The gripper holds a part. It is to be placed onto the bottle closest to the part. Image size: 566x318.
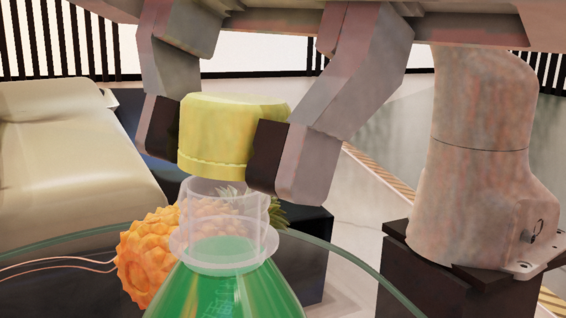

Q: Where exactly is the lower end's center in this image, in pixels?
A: (233, 165)
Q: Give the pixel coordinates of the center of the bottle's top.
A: (224, 183)
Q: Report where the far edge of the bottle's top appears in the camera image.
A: (224, 169)
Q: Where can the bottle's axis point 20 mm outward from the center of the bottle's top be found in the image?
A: (224, 116)
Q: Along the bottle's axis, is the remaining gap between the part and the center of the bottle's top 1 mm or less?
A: no
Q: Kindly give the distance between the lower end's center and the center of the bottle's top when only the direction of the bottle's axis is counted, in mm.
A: 6.2
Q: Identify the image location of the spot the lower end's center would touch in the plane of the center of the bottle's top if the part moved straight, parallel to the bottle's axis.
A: (233, 185)
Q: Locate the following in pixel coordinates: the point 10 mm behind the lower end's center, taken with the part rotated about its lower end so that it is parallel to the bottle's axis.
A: (233, 131)
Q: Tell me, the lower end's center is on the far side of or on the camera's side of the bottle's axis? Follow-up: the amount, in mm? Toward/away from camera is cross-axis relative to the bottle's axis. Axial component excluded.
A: 2.0 mm to the camera's side
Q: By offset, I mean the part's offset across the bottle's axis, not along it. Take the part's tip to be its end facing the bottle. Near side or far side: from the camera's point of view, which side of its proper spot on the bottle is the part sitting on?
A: Near side
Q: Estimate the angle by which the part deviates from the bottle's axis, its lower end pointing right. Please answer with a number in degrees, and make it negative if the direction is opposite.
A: -3
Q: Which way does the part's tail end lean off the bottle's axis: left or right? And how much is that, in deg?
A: 3° right
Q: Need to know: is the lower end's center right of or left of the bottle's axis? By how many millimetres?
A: 2.4 mm right
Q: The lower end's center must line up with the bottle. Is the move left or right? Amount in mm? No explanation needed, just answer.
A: 2.4 mm left
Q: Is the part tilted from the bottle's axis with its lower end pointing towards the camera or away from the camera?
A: towards
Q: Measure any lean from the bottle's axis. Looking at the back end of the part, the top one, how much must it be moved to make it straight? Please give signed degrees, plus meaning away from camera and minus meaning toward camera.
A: -3°
